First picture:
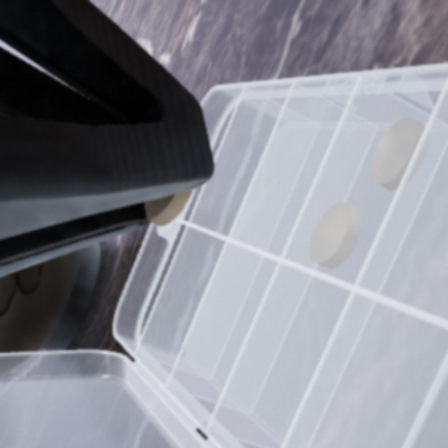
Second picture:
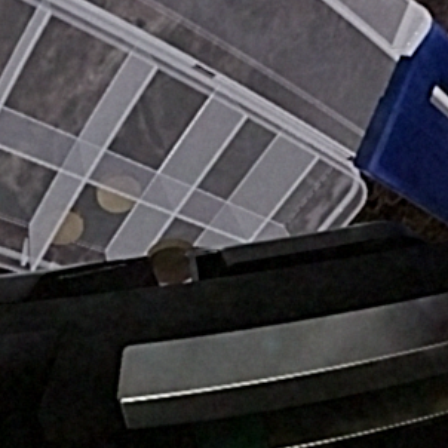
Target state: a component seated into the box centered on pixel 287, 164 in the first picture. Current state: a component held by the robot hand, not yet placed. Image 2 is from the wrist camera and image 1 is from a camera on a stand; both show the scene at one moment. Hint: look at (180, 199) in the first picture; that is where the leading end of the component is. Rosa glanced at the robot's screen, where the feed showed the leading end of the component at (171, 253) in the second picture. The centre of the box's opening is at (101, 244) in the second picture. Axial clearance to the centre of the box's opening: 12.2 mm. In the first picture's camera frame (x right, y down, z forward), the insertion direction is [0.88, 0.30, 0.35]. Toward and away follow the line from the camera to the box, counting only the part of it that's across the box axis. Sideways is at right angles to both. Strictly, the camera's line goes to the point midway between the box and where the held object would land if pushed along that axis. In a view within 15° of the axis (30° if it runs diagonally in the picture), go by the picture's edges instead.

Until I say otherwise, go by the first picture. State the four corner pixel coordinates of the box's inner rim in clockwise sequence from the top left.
(294, 82), (358, 77), (280, 256), (229, 237)
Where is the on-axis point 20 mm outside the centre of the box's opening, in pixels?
(186, 116)
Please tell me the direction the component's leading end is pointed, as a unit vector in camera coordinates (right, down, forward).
[0.79, 0.37, 0.49]
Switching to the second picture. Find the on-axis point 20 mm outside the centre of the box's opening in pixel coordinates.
(113, 302)
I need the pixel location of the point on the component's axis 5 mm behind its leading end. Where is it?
(172, 268)
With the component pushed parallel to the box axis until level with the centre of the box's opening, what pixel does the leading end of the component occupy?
(159, 221)
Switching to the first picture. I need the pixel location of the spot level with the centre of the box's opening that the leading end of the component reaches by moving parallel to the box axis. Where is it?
(238, 224)
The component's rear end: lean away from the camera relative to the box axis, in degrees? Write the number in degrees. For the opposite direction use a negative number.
-7
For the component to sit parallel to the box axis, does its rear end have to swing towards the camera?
No
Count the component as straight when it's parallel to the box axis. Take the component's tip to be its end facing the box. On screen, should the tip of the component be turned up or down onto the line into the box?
up
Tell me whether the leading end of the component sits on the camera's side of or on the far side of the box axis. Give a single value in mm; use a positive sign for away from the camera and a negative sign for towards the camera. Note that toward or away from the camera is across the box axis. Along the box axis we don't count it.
9.1
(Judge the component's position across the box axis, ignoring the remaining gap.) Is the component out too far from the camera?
Yes
